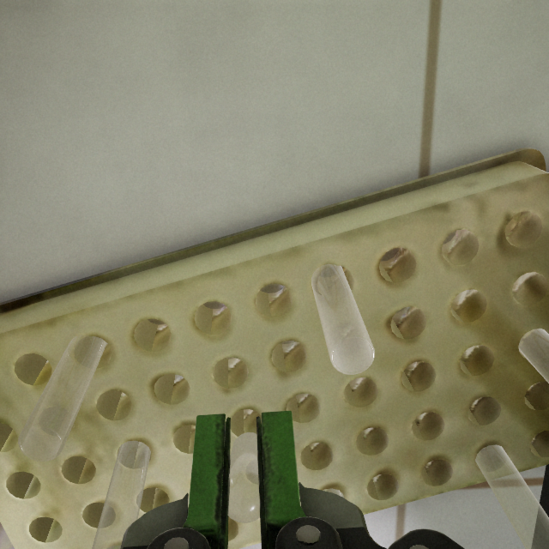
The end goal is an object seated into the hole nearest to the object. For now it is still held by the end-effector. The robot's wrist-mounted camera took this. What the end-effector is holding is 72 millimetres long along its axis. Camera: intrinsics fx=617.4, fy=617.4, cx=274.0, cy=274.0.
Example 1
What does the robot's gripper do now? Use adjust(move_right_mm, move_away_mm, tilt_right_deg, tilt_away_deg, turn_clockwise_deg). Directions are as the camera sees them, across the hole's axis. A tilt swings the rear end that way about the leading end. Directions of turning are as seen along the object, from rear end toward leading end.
adjust(-0.5, 0.0, 1, 28, 0)

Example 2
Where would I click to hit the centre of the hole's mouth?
(246, 423)

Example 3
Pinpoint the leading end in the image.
(249, 449)

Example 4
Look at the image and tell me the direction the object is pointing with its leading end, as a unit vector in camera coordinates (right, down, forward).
[-0.03, 0.12, 0.99]

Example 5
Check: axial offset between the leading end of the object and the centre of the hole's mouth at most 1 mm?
no

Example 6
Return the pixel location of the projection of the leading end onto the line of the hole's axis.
(247, 449)

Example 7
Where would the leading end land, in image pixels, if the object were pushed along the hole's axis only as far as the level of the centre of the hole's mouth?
(248, 423)
